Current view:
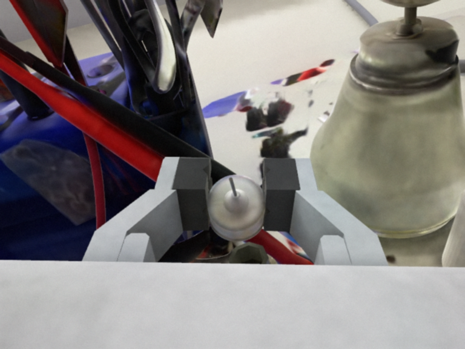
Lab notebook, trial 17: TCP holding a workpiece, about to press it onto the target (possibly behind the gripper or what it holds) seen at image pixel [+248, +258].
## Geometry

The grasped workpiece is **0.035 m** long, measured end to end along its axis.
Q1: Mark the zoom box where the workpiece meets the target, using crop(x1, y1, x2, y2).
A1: crop(100, 70, 370, 340)
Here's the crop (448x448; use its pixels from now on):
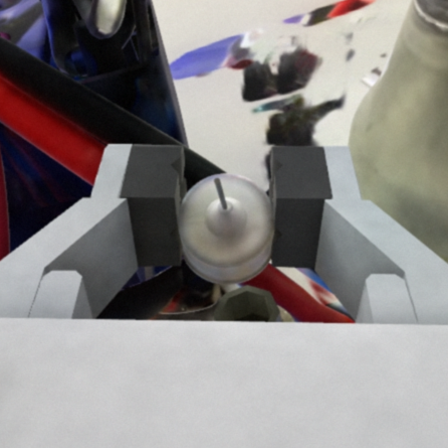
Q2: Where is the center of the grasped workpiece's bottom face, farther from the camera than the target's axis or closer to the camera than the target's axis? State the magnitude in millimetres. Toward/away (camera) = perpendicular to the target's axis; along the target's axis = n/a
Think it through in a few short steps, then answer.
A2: Bottom at (227, 235), target at (246, 312)
Gap along the axis ≈ 14.0 mm
Pushed straight on, it lands at (238, 278)
Its miss has a component of 35.3 px farther from the camera
Scale that way ≈ 3.92 px/mm
Offset = 35.3 / 3.92 = 9.0 mm
Final answer: farther, 9.0 mm
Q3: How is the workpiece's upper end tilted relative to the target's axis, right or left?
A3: right
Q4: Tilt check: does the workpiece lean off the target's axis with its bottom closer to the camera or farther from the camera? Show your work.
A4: If it were straight, the workpiece would be seen about 43° from end-on
It's seen about 14° from end-on
Its upper end leans 43 - 14 = 29° closer to the camera, so its bottom points farther from the camera
Final answer: farther
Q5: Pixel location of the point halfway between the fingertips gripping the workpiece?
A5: (227, 167)
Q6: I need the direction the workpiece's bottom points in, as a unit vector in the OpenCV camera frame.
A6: [0.03, 0.35, 0.94]
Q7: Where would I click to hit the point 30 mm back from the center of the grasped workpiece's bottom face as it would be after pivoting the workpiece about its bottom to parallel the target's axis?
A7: (195, 115)
